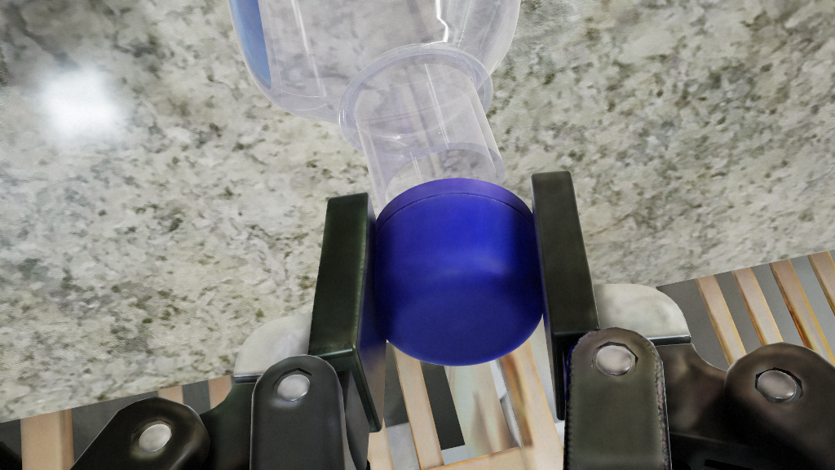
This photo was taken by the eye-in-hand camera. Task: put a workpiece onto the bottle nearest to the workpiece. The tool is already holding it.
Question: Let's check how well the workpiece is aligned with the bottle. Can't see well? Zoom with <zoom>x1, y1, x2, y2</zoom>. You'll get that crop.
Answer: <zoom>310, 60, 630, 380</zoom>
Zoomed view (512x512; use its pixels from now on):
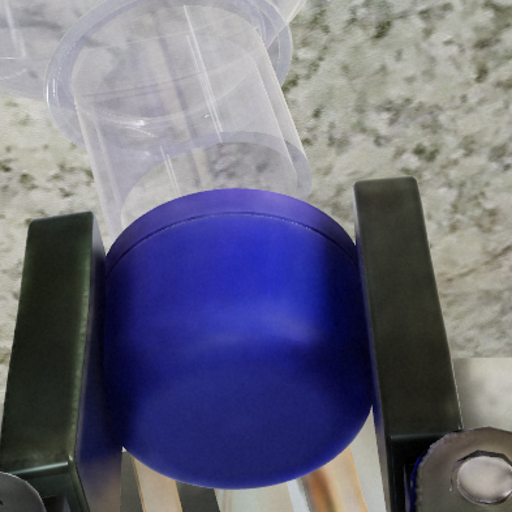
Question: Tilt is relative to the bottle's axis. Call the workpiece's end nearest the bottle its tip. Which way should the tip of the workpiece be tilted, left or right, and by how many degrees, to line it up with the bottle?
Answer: Left, 10.2 degrees
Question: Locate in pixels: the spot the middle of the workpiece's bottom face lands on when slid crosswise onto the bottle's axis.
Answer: (231, 272)
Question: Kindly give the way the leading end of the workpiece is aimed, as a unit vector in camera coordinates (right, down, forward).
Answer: [-0.01, -0.72, 0.70]
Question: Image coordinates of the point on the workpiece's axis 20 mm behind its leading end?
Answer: (238, 421)
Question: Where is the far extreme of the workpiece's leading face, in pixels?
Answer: (252, 368)
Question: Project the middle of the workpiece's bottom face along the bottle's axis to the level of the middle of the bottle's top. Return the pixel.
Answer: (209, 216)
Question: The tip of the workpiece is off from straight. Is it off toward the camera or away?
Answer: away
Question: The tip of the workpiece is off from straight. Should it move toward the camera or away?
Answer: toward
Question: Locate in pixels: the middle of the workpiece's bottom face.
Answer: (231, 285)
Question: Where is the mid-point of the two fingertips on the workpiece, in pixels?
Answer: (227, 259)
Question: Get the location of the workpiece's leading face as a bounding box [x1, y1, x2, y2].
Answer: [99, 186, 362, 370]
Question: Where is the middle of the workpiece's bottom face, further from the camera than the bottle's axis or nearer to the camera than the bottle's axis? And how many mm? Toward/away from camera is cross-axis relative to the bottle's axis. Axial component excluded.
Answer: Further, 3 mm
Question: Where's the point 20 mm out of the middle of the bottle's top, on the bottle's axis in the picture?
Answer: (253, 344)
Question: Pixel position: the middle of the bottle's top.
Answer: (209, 203)
